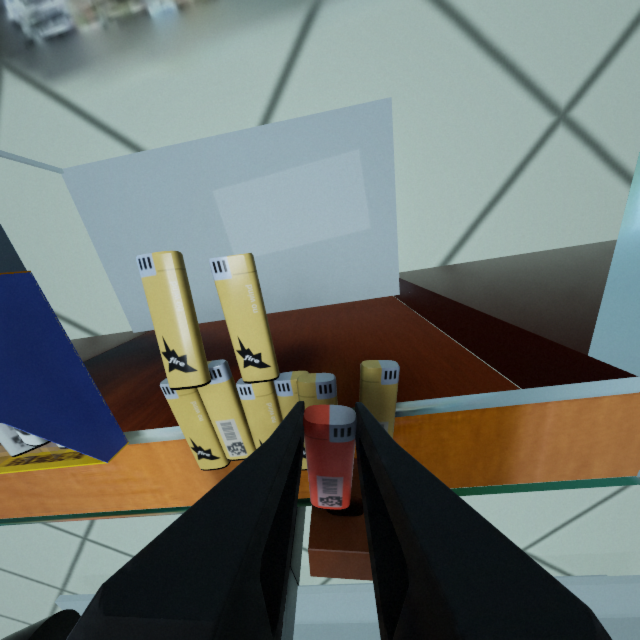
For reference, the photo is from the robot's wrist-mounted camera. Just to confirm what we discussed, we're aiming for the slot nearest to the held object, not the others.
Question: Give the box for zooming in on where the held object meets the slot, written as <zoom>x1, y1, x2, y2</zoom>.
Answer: <zoom>250, 360, 460, 570</zoom>
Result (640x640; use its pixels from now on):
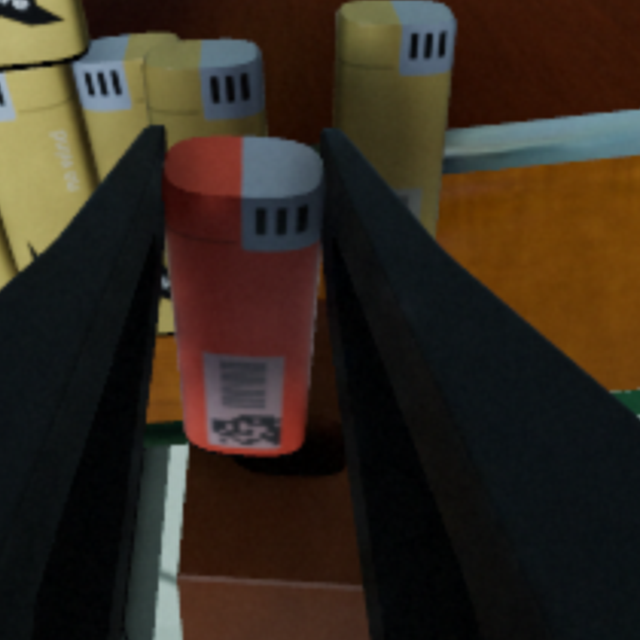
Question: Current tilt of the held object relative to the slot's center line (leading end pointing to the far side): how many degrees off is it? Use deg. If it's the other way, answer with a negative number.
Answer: 10
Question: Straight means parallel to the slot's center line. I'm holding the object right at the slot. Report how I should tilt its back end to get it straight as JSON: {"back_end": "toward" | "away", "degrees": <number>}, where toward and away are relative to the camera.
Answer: {"back_end": "away", "degrees": 10}
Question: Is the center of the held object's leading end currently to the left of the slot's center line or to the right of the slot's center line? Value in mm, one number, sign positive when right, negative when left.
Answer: -9.3
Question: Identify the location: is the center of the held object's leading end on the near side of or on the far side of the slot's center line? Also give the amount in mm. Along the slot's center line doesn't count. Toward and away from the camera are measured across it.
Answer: Near side, 3.0 mm
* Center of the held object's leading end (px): x=244, y=424
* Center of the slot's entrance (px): x=289, y=442
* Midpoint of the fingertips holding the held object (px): x=242, y=158
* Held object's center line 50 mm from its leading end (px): x=243, y=284
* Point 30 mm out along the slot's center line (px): x=288, y=341
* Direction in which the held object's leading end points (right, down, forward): [0.03, 0.88, 0.48]
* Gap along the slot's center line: 10.0 mm
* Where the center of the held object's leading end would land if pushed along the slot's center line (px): x=245, y=457
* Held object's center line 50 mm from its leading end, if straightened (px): x=237, y=237
